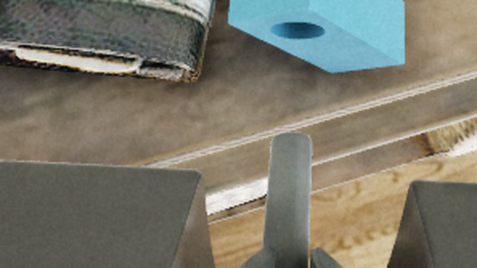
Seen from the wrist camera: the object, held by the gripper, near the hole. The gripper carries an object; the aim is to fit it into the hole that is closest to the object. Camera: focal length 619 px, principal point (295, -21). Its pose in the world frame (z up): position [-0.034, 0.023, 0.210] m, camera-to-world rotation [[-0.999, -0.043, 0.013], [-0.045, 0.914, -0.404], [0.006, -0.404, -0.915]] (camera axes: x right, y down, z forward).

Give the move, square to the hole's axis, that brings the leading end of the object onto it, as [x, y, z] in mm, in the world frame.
[0.3, 0.0, 6.7]
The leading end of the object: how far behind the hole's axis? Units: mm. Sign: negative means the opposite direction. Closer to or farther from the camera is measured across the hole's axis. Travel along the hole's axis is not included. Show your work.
Leading end at (292, 135), hole at (297, 30)
Gap along the axis ≈ 28.2 mm
Pushed straight in, it lands at (298, 38)
Its miss has a component of 7.4 px away from the viewer
Scale that way ≈ 1.11 px/mm
Offset = 7.4 / 1.11 = 6.7 mm
Final answer: 6.7
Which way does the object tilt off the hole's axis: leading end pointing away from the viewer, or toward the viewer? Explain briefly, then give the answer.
If it were straight, the object would be seen about 80° from end-on
It's seen about 71° from end-on
Its tail end leans 80 - 71 = 9° toward the viewer, so its leading end points away from the viewer
Final answer: away
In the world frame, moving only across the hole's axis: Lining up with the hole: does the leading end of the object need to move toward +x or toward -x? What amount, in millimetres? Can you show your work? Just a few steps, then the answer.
Move to the right ≈ -0.4 mm, along [-1.00, 0.02, -0.01]
Move away from the viewer ≈ -6.7 mm, along [0.01, 0.00, -1.00]
x: -0.4 × -1.0 + -6.7 × 0.01 = 0.3 mm
Final answer: 0.3 mm +x
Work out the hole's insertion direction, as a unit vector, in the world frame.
[-0.02, -1.00, 0.00]
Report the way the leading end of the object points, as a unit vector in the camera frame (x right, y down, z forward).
[0.05, -0.83, 0.55]
